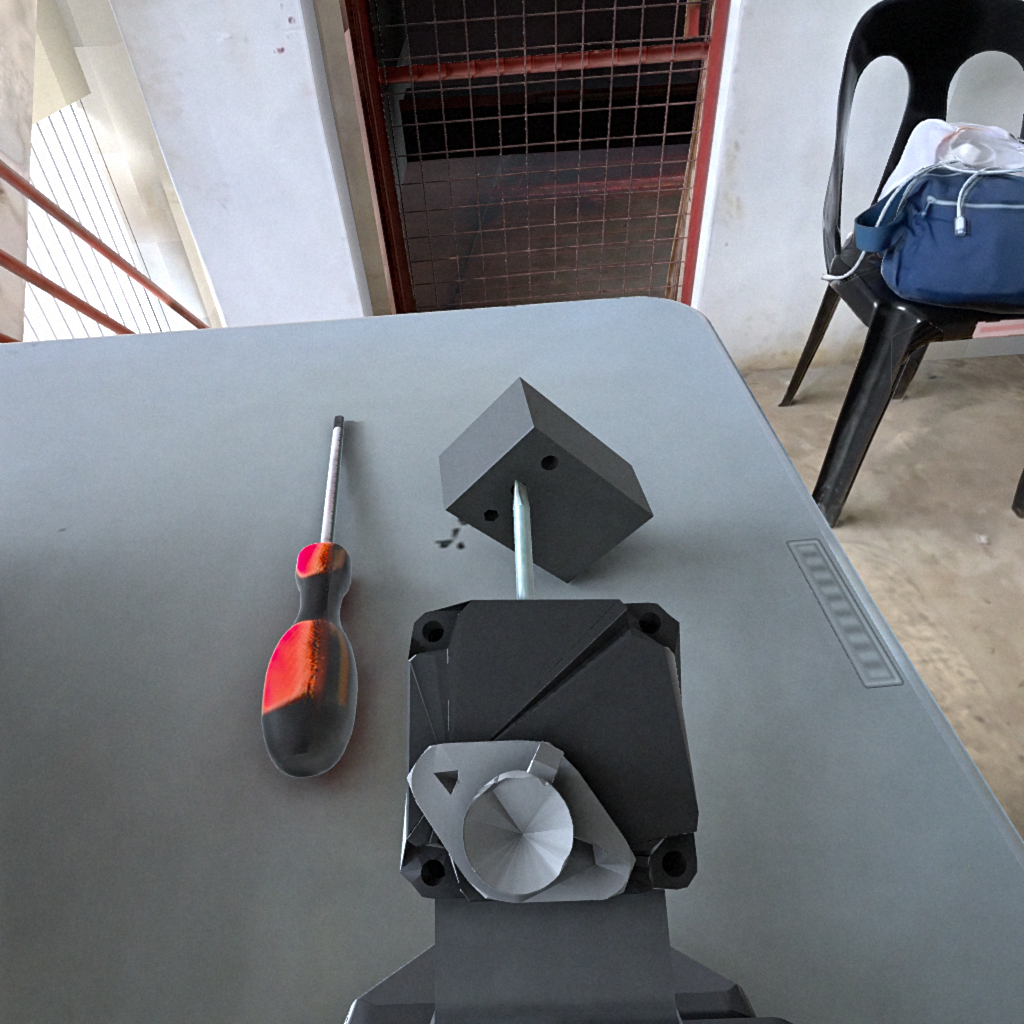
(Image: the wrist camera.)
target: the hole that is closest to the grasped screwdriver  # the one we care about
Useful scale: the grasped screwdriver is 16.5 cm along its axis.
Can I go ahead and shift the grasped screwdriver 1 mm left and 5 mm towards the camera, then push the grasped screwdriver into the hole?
Not yet. That move goes the wrong way. Swing the grasped screwdriver's rear end 8° right and 9° towards the camera, pivoting on its leading end. Move the grasped screwdriver 1 mm left and 5 mm away from the camera. Then push it straight in.
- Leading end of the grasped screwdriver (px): x=520, y=483
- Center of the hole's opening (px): x=519, y=489
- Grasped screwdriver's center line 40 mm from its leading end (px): x=524, y=573
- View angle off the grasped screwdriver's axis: 49°
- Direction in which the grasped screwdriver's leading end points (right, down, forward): [-0.03, -0.78, 0.62]
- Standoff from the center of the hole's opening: 2 mm
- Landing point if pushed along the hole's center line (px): x=519, y=479
